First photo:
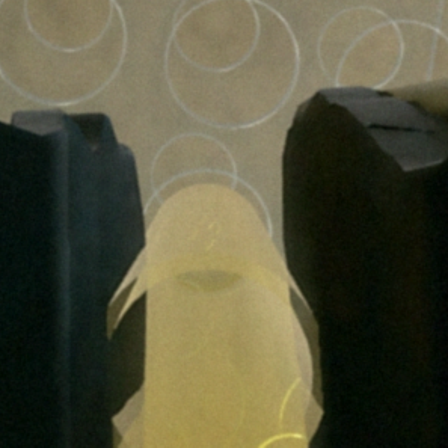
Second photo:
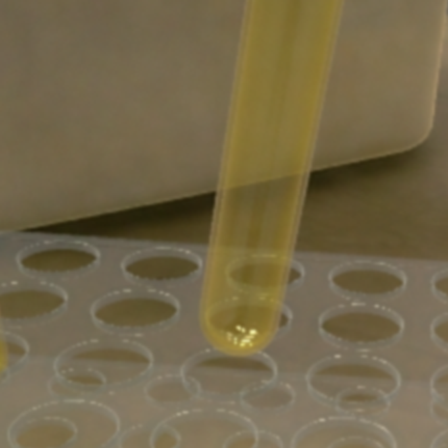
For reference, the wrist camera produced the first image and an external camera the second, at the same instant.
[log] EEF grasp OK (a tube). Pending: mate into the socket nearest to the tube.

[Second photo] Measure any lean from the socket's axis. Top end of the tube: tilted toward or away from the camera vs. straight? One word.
away

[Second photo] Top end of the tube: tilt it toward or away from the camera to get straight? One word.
toward

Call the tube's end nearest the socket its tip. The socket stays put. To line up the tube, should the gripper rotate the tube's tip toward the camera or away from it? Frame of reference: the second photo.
Rotate the tip 3° away from the camera.

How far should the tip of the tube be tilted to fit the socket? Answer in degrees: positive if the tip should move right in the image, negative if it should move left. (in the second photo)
+11°

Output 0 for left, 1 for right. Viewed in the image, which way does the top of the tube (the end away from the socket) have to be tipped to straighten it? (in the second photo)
0

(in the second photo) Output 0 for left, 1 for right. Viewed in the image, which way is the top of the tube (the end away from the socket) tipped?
1

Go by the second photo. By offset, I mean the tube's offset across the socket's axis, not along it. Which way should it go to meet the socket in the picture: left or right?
Left

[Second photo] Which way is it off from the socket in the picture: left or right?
Right

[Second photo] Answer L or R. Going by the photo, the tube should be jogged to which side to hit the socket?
L
